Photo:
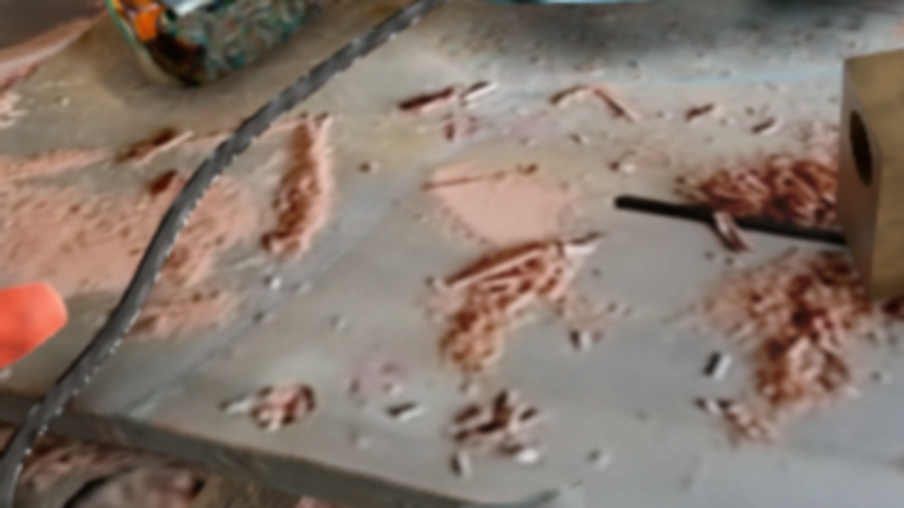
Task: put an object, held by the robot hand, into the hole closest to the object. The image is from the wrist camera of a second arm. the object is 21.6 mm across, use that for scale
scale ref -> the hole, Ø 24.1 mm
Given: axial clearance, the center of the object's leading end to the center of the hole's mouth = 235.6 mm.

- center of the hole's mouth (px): (860, 148)
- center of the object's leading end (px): (50, 304)
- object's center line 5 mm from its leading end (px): (33, 311)
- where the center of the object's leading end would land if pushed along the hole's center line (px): (860, 150)
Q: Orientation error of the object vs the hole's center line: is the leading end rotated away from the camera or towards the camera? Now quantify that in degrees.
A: towards, 6 degrees
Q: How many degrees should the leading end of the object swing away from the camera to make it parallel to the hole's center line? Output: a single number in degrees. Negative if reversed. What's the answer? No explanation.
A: 6
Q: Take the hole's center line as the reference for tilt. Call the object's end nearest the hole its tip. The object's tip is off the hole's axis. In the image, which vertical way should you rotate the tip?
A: Down
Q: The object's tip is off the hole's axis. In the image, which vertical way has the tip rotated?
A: Up
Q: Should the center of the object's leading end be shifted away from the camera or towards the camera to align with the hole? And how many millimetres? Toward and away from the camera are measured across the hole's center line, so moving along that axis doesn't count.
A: Unclear from this view: probably between 5 mm towards and 10 mm away. A closer look or another angle would help.
